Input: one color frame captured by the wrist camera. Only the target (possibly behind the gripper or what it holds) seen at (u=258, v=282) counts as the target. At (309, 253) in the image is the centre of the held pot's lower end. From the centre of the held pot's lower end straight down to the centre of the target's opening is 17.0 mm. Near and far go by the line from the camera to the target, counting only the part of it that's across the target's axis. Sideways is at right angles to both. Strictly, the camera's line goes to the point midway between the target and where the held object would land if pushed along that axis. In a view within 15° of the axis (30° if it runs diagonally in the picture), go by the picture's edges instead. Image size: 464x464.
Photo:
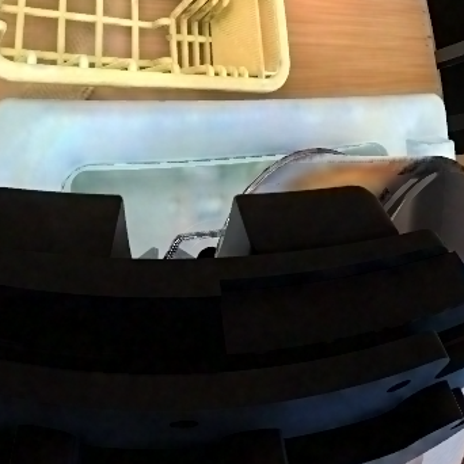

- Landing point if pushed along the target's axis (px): (289, 246)
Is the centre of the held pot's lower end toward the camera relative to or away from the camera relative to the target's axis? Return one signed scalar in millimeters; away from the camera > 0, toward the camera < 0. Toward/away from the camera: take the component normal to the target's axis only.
6.3
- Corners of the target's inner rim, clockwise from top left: (57, 160), (390, 139), (388, 339), (75, 415)
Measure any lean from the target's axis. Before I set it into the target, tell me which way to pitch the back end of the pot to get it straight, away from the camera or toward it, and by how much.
Toward the camera by 7°
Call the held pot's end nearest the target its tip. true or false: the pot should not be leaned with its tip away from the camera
false
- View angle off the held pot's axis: 44 deg
